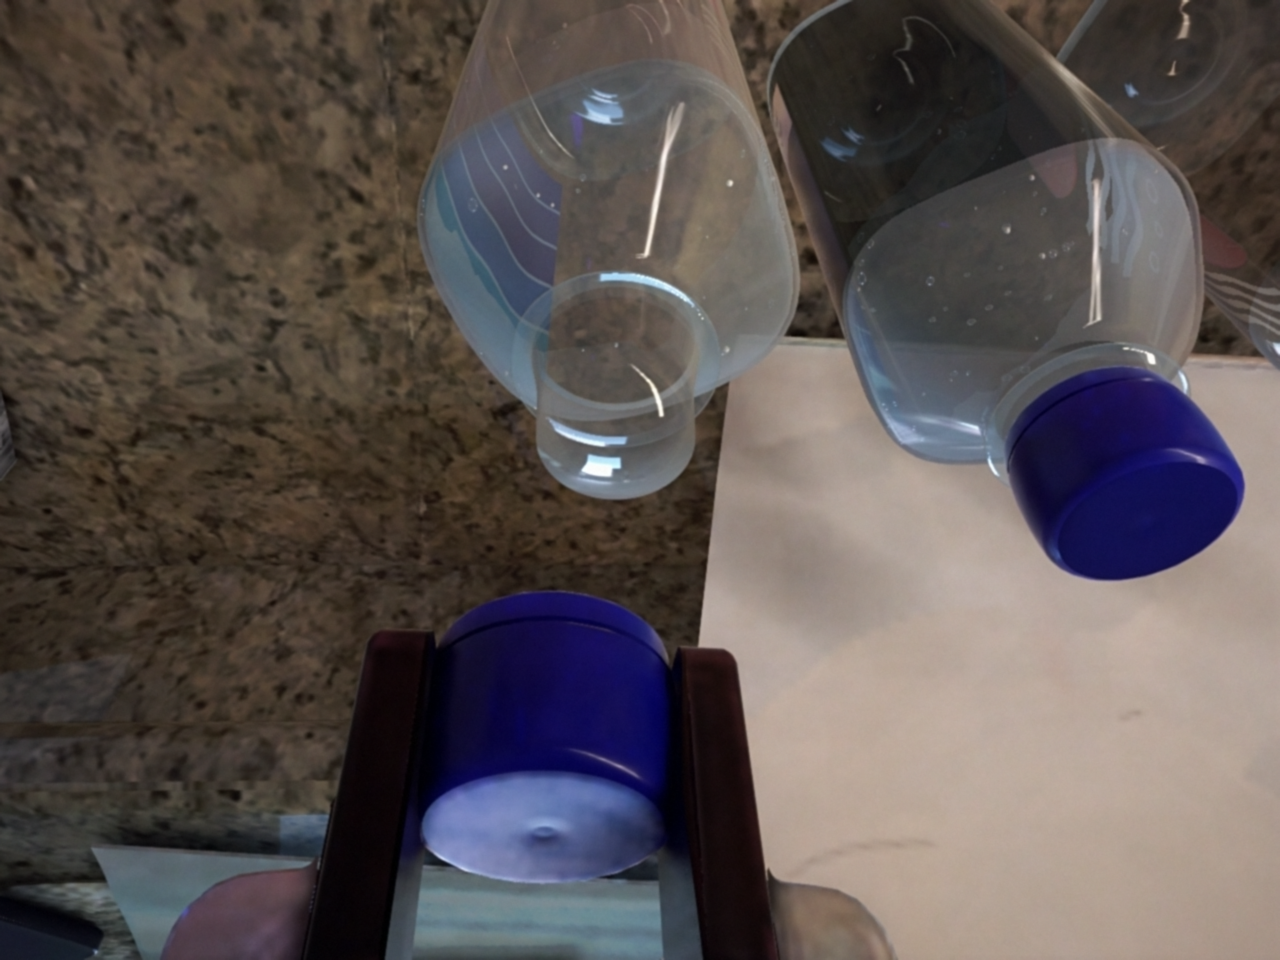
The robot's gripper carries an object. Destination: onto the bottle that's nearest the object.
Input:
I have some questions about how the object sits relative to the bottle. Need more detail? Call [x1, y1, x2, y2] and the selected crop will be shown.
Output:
[270, 250, 980, 960]
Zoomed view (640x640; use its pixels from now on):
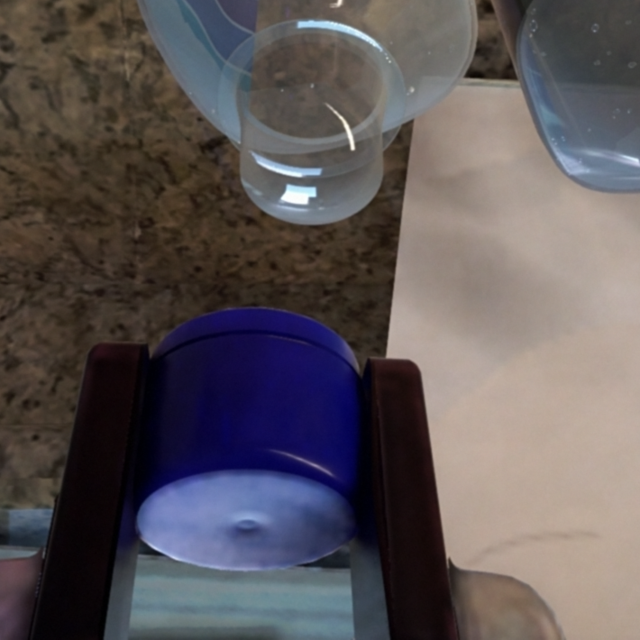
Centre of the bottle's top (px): [311, 173]
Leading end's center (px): [254, 371]
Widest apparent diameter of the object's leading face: 209 px
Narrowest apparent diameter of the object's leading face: 124 px
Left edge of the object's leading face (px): [149, 370]
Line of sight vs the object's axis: 54°
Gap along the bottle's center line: 30.8 mm
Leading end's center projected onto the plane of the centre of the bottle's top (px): [264, 216]
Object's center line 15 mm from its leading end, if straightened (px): [249, 472]

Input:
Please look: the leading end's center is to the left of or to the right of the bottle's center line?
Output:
Left

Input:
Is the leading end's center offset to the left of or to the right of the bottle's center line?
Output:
Left

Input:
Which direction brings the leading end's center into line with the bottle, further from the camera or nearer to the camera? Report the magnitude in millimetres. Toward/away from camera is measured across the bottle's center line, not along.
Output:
9.7 mm nearer

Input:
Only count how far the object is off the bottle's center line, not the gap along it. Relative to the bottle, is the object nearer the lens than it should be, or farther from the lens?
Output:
Farther
